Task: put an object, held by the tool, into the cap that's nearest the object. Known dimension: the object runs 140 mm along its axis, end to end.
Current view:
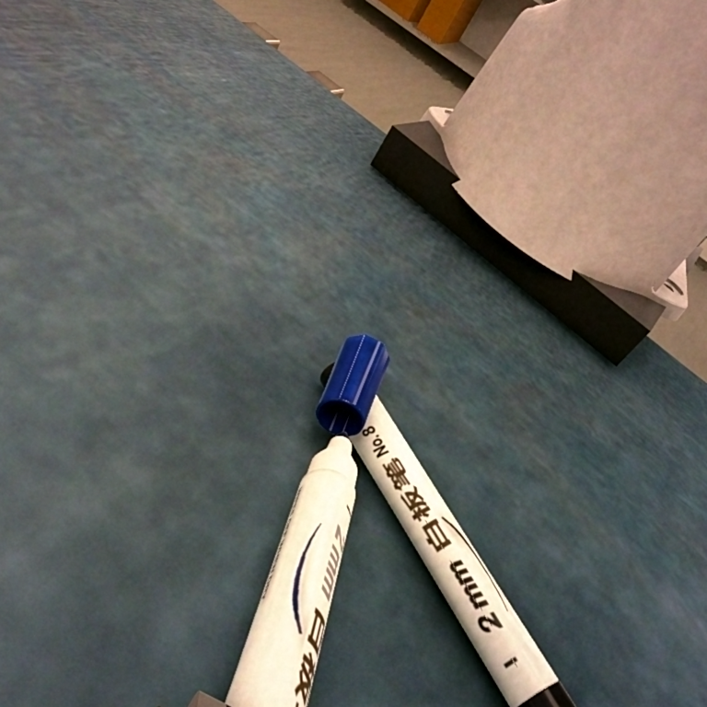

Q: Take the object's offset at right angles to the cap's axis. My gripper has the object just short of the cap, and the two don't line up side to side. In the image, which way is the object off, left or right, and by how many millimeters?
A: Right, 3 mm

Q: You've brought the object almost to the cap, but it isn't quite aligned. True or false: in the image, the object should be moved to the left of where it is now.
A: True

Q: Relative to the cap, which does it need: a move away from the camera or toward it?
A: toward

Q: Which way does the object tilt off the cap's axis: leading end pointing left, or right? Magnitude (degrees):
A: 3 degrees left

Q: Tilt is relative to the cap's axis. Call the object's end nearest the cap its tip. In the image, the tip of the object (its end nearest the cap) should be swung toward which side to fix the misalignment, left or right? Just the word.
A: right

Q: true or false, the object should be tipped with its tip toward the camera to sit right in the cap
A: true

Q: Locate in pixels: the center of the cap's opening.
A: (339, 418)

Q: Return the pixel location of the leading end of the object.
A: (343, 433)

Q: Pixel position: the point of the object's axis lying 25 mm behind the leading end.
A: (328, 488)

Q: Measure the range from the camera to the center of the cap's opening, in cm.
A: 21.2 cm

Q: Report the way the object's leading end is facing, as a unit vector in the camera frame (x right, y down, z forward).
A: [0.15, -0.47, 0.87]

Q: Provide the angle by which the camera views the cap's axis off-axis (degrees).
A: 46

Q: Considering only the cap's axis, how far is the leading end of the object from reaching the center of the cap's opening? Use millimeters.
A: 3 mm

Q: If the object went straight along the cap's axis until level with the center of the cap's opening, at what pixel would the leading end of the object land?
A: (346, 427)

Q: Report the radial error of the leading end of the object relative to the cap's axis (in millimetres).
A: 4
